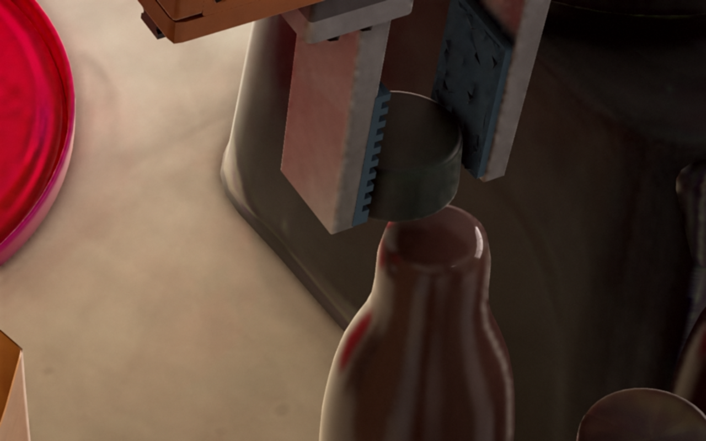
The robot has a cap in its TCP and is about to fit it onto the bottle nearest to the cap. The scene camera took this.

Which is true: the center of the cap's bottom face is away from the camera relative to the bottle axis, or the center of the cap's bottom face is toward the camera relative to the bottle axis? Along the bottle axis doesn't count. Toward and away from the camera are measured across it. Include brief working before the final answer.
Bottom at (391, 180), bottle at (436, 233)
Gap along the axis ≈ 13.5 mm
Pushed straight on, it lands at (388, 220)
Its miss has a component of 8.4 px away from the camera
Scale that way ≈ 2.99 px/mm
Offset = 8.4 / 2.99 = 2.8 mm
So: Away

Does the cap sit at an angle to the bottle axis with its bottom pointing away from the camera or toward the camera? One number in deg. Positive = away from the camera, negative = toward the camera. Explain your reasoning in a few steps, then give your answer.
Bottom at (391, 180)
10 mm back along its center line: (393, 147)
If it were straight, that would be at (394, 149)
The difference has a component of 2.6 px away from the camera
At about 2.97 px/mm, that's 2.6 / 2.97 = 0.9 mm
Its tail end leans asin(0.9 / 10) = 5° that way, so its bottom points toward the camera
So: -5
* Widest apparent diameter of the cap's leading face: 134 px
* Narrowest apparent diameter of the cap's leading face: 85 px
